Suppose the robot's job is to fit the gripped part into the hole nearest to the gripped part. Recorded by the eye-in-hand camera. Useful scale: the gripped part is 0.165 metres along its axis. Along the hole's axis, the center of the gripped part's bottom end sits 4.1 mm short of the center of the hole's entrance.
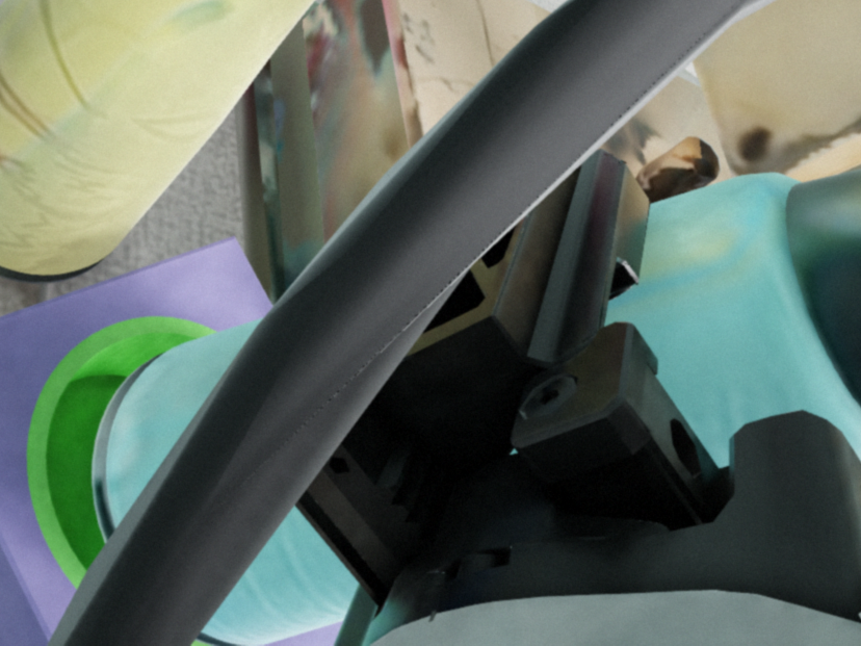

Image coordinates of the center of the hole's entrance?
(189, 475)
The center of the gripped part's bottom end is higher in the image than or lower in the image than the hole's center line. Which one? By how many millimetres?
7 mm lower
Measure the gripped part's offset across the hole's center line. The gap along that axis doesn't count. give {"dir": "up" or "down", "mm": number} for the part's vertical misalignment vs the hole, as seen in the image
{"dir": "down", "mm": 7}
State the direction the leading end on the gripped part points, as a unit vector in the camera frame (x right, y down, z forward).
[-0.70, 0.34, 0.63]
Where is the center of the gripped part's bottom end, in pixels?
(220, 490)
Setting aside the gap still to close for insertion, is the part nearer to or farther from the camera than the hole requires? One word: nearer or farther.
farther
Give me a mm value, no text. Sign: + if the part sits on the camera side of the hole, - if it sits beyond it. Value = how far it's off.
-4
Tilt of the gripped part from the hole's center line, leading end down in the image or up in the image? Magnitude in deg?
6 deg up
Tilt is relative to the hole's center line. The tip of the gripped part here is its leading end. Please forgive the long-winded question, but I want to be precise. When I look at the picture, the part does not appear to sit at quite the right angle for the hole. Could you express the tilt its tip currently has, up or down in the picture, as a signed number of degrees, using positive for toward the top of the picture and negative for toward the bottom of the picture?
+6°
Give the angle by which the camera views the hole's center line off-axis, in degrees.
34
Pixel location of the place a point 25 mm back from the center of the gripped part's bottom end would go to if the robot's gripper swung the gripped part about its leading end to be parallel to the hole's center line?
(278, 461)
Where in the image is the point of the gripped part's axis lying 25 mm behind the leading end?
(286, 470)
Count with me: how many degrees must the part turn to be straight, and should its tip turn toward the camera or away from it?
2 degrees, away from the camera.
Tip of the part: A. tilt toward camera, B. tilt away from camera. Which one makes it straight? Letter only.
B
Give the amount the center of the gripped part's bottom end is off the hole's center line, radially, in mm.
8
